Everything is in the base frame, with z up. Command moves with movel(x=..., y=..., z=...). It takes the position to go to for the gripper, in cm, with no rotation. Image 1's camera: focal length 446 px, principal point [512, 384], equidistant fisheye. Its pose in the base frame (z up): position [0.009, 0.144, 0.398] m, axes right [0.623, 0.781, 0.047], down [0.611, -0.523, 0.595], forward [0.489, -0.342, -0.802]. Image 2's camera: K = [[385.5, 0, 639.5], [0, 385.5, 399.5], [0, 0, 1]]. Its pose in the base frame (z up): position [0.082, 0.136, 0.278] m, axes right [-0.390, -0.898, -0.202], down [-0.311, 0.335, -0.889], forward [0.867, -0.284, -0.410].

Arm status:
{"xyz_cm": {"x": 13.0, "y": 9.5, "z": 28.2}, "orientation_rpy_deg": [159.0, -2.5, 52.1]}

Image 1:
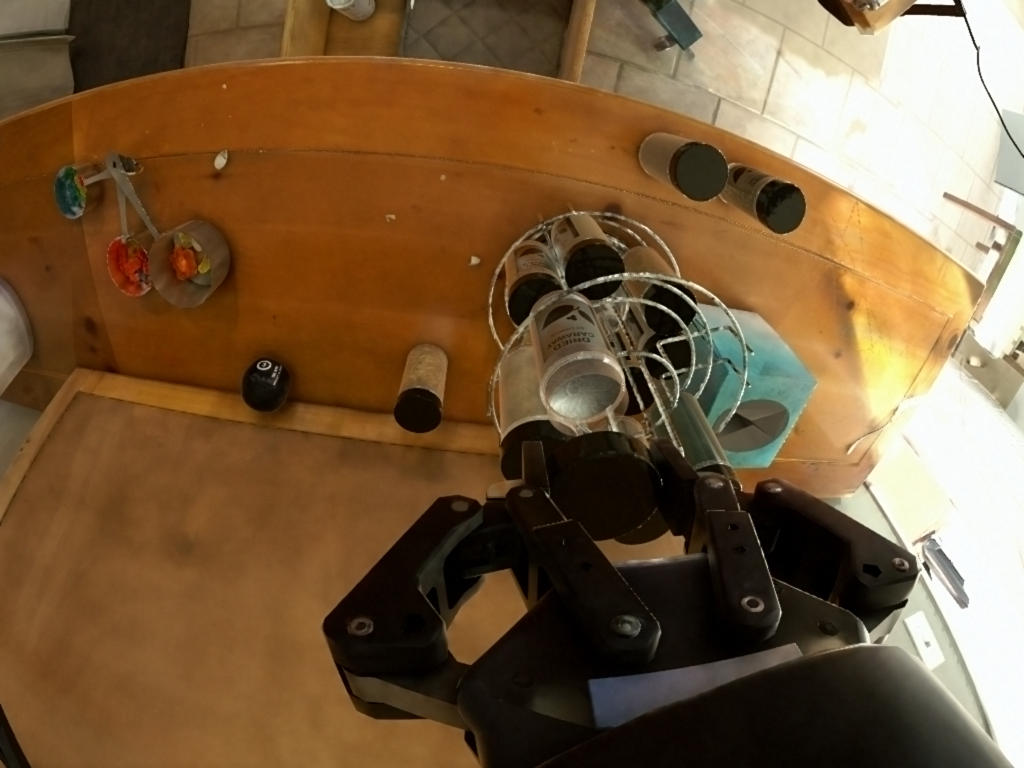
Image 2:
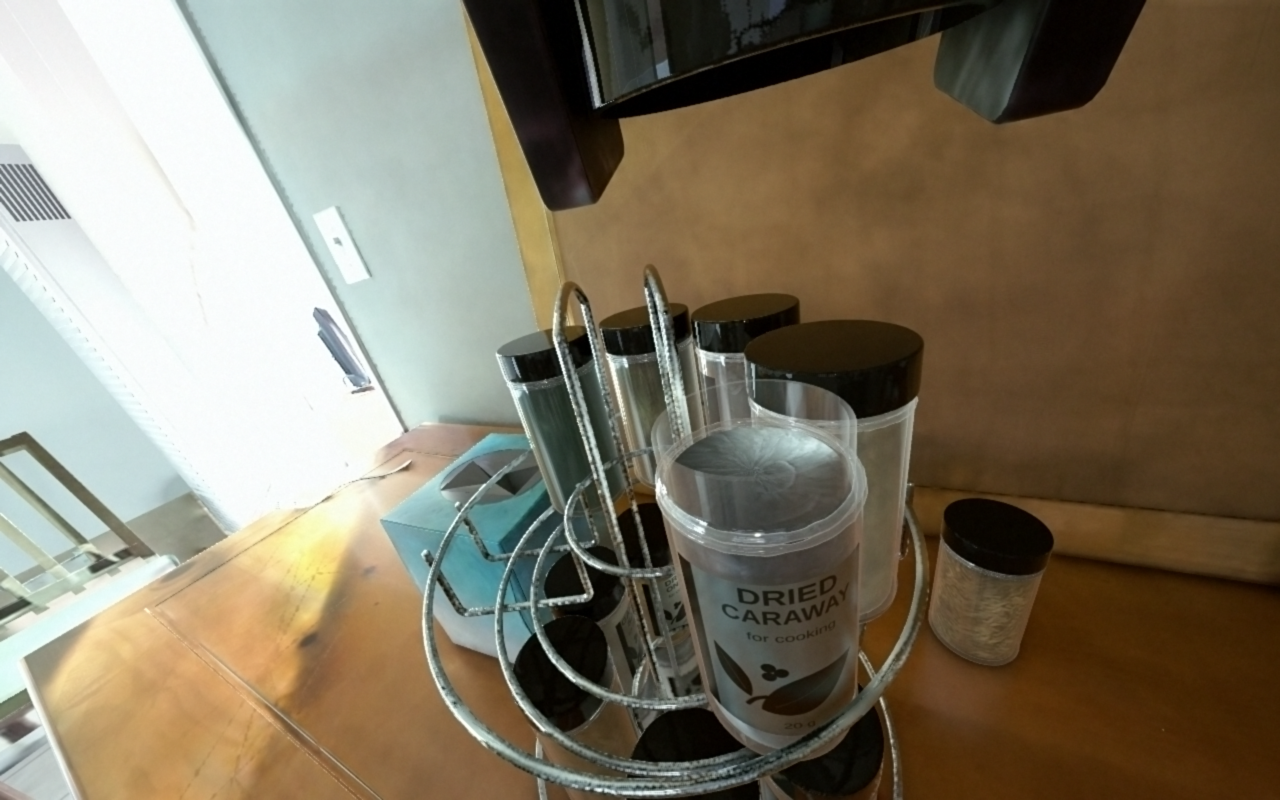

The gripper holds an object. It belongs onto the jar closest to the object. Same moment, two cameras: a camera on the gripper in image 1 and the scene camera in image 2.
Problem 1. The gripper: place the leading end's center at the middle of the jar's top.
movel(x=14.2, y=9.5, z=22.9)

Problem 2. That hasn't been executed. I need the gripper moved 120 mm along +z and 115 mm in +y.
movel(x=13.0, y=21.0, z=40.2)
